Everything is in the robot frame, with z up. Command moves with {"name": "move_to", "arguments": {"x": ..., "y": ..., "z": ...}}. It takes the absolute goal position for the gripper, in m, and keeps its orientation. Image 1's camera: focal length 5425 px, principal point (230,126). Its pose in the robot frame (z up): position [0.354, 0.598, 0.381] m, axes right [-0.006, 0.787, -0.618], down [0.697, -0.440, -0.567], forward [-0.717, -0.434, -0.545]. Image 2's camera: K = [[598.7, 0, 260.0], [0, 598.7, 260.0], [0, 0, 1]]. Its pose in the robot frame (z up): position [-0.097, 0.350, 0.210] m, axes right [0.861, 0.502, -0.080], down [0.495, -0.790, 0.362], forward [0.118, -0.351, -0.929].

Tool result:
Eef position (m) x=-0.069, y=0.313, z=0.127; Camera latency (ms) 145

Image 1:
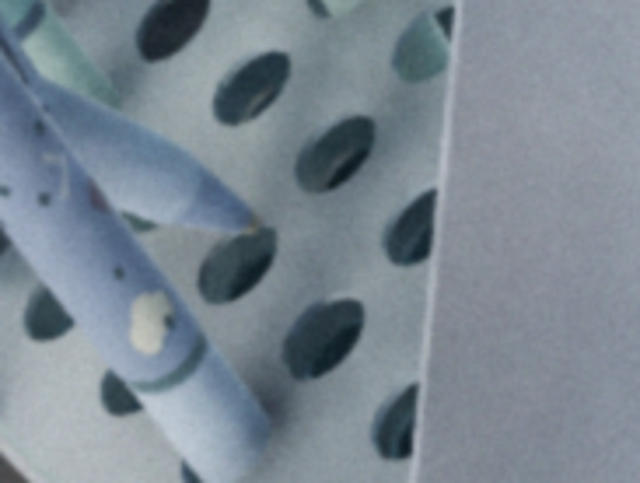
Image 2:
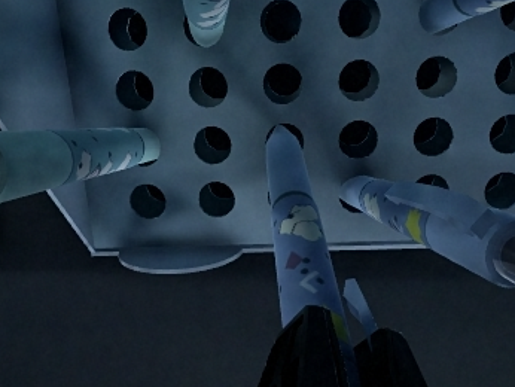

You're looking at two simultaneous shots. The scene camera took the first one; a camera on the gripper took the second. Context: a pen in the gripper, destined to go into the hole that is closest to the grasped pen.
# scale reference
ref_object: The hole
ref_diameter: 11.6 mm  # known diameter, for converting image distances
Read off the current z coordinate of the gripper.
0.127 m
